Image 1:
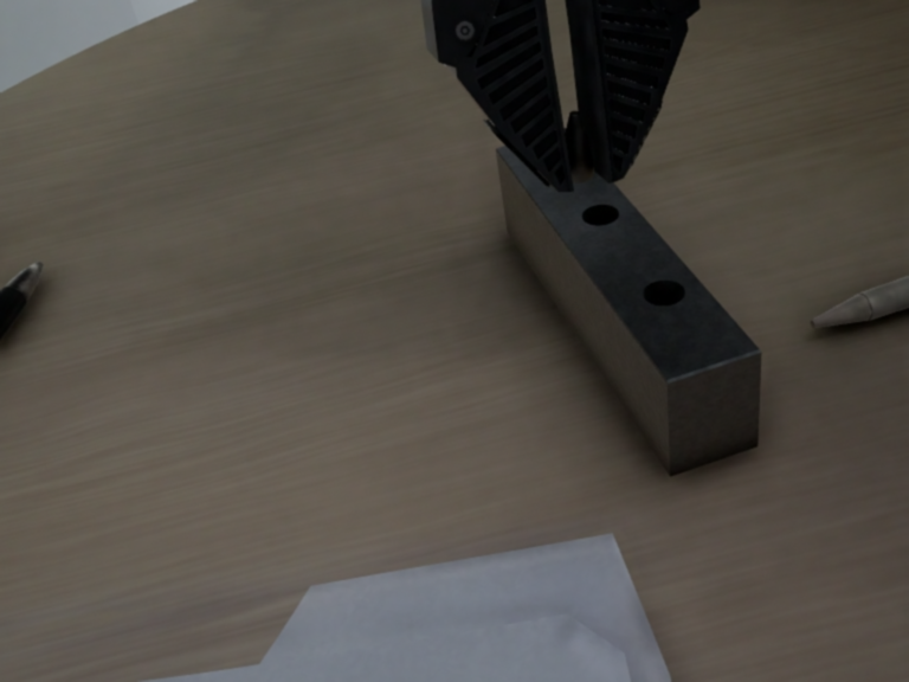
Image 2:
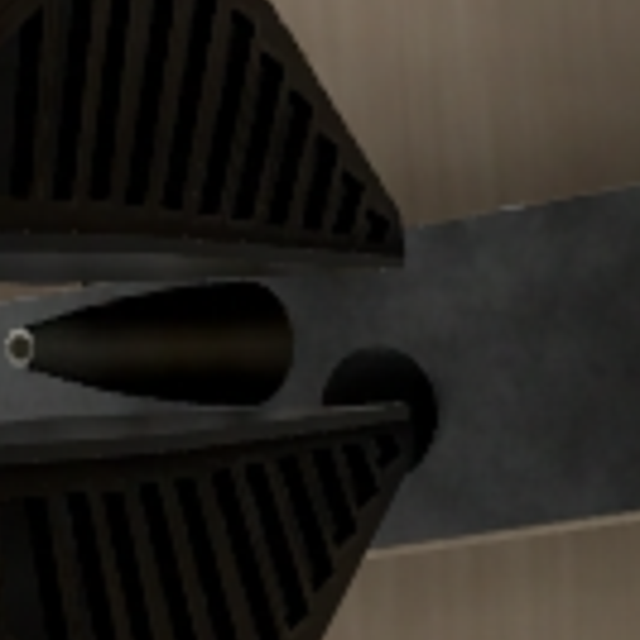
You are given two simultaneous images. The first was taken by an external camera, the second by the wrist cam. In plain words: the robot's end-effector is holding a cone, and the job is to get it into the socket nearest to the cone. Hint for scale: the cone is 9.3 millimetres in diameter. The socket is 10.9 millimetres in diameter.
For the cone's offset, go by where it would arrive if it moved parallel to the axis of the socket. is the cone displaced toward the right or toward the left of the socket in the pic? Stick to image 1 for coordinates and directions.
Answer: toward the left
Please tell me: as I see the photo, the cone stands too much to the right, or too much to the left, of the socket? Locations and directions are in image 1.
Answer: Too much to the left
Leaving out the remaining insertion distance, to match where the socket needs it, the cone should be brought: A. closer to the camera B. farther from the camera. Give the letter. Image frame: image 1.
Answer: B
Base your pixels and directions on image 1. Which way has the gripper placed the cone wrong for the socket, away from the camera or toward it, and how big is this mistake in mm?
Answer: Toward the camera, 0.9 mm.
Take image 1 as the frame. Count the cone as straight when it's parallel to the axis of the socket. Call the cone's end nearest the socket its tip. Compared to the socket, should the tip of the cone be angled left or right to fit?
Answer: Right.
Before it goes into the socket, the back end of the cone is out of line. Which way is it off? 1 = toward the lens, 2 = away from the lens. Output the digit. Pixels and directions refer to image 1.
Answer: 1
